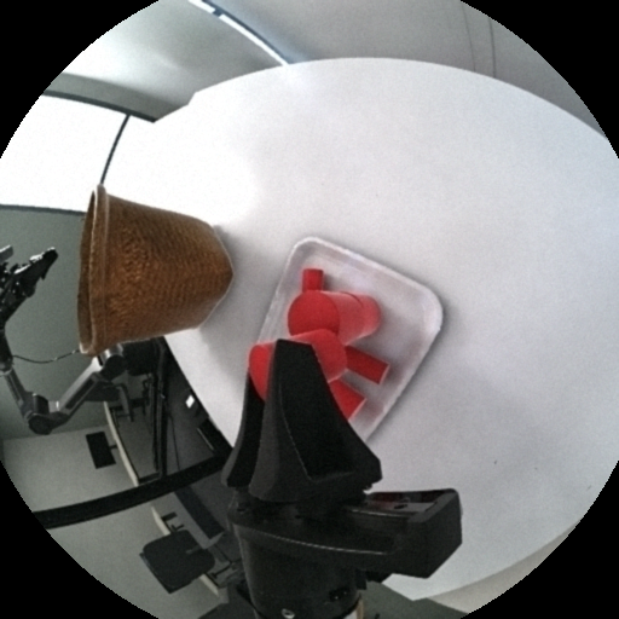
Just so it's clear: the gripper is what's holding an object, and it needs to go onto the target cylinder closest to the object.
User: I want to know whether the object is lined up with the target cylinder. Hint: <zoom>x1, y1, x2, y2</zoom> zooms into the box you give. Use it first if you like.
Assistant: <zoom>200, 250, 440, 490</zoom>
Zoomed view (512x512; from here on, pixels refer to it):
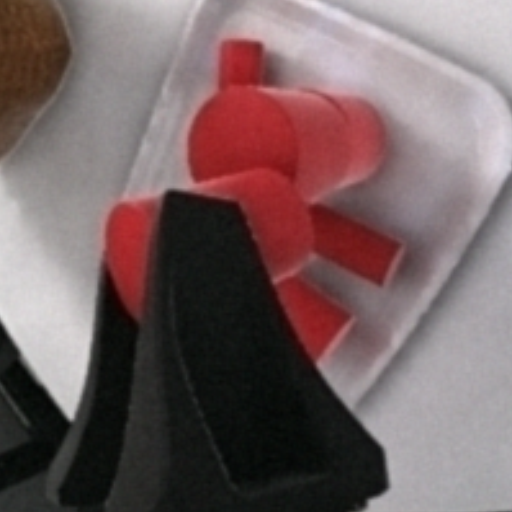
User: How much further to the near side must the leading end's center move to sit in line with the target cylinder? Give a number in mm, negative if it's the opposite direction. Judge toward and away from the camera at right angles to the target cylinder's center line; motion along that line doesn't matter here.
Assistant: -10.1
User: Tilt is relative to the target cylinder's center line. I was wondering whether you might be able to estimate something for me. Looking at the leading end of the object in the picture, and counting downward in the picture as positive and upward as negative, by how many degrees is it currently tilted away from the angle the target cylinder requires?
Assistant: -3°
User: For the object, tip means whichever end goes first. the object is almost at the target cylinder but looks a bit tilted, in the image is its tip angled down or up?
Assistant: its tip is angled up.
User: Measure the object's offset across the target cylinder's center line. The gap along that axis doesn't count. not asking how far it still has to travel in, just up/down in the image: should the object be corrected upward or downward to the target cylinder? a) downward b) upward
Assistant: b
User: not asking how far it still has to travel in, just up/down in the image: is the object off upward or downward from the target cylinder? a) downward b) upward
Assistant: a
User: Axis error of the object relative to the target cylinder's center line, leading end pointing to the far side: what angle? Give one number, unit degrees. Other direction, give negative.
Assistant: -15
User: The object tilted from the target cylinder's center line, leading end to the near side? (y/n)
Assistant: Yes
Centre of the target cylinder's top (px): [237, 153]
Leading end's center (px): [270, 223]
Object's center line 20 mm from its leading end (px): [222, 240]
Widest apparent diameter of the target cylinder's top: 134 px
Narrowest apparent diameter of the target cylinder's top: 111 px
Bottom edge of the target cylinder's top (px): [251, 219]
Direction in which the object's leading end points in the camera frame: [0.74, -0.12, 0.67]
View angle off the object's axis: 47°
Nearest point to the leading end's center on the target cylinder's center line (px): [228, 154]
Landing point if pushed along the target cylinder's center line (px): [278, 220]
